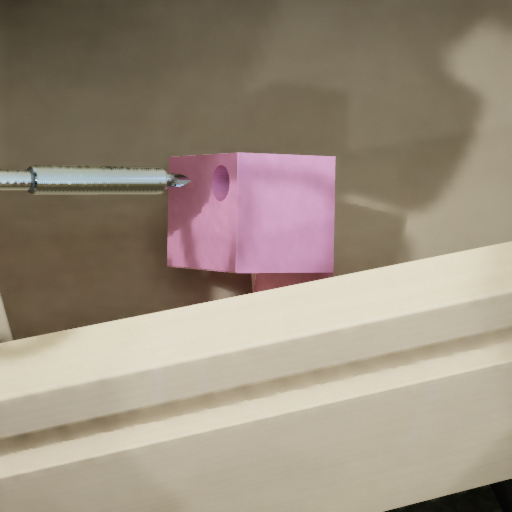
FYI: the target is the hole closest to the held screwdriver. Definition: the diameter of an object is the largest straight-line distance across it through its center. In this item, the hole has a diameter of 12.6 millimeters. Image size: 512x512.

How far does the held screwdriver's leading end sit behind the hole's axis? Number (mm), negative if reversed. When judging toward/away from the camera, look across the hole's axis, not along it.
-3
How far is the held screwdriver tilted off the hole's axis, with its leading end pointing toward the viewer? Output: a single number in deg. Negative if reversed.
-0.6
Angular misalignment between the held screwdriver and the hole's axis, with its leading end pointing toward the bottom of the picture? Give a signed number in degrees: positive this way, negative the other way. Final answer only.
-1.4
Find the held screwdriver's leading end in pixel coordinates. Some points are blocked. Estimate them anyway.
(190, 180)
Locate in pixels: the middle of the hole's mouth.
(220, 183)
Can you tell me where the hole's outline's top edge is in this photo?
(221, 164)
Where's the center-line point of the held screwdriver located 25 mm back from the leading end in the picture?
(123, 180)
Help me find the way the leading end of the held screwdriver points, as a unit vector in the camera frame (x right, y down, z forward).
[0.86, -0.03, 0.51]
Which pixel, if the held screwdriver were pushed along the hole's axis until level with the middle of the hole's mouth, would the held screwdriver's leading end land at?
(224, 181)
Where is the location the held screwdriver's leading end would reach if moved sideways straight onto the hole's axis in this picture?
(186, 182)
